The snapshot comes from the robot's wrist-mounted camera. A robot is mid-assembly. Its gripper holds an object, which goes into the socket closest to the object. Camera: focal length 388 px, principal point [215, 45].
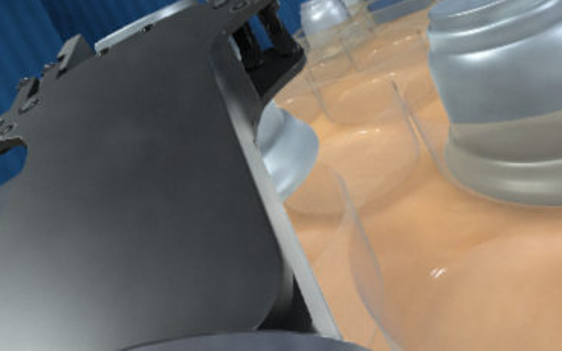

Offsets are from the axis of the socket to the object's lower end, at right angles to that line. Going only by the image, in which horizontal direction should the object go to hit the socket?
Leftward
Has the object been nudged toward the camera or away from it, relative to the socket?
Away from it
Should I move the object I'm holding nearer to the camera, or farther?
I should move it nearer.
